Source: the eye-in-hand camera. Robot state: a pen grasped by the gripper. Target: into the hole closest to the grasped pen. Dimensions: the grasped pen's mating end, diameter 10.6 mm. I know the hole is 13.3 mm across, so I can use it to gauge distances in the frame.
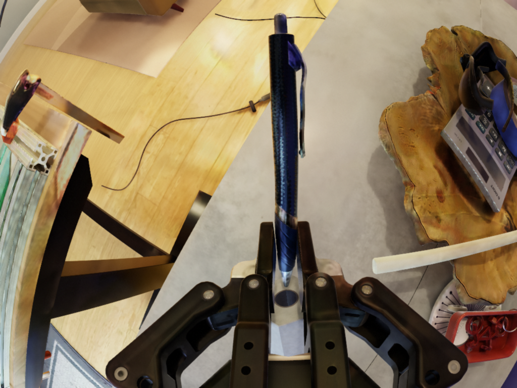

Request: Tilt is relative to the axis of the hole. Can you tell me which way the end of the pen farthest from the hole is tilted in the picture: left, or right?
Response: Right
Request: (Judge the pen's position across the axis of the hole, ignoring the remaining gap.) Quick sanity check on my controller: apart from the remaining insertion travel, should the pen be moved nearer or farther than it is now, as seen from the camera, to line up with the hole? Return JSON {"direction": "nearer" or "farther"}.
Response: {"direction": "nearer"}
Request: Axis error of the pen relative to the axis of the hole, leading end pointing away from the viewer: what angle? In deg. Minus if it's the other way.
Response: 1
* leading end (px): x=286, y=285
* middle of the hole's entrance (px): x=286, y=298
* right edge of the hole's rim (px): x=297, y=296
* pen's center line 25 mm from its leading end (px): x=286, y=253
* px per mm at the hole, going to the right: 1.7
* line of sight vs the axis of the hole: 43 degrees
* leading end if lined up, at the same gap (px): x=285, y=293
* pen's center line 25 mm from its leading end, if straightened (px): x=281, y=253
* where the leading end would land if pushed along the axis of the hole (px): x=286, y=290
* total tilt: 6 degrees
